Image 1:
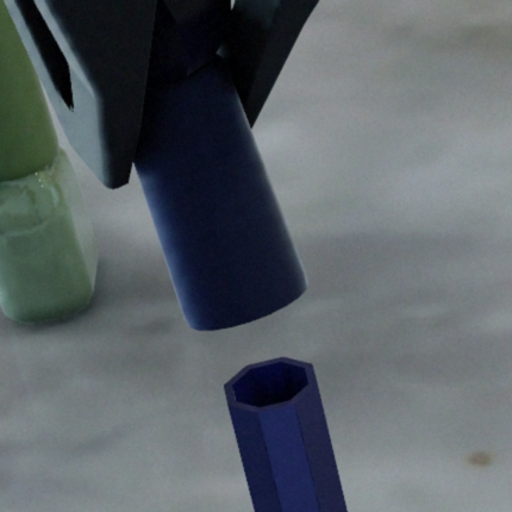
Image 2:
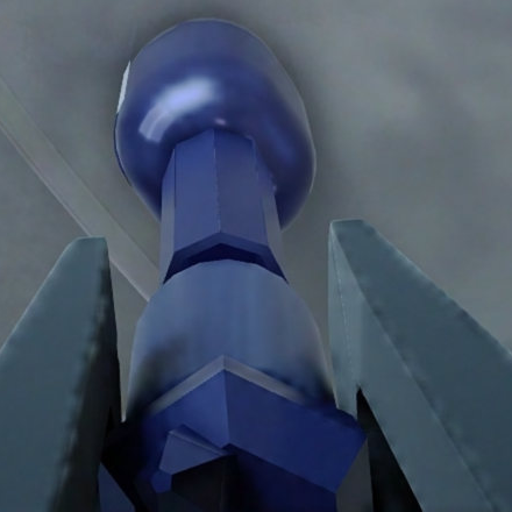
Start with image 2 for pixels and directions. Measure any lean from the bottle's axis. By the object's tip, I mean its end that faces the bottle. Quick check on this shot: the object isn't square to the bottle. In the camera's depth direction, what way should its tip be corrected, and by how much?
Toward the camera, 14°
